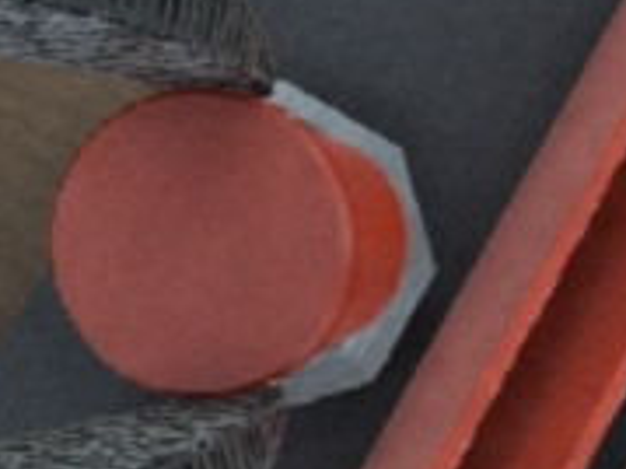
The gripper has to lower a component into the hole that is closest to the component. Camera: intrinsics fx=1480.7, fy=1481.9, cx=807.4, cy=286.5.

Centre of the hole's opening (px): [264, 249]
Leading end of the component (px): [304, 241]
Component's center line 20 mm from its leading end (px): [245, 242]
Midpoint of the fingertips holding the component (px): [254, 242]
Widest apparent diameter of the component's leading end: 215 px
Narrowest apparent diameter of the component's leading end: 207 px
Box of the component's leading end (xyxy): [199, 133, 409, 348]
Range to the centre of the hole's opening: 26.9 cm
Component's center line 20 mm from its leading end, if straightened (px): [319, 236]
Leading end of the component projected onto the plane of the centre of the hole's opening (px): [283, 247]
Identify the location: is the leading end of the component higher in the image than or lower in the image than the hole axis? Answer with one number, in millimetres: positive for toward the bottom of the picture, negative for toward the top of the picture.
-0.3
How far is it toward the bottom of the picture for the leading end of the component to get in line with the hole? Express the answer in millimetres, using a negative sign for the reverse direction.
0.3
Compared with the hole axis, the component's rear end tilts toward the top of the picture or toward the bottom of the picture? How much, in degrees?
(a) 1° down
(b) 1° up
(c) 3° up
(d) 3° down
d
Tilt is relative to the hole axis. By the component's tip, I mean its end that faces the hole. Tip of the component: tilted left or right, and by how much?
Right by 28°
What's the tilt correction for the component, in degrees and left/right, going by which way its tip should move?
28° left
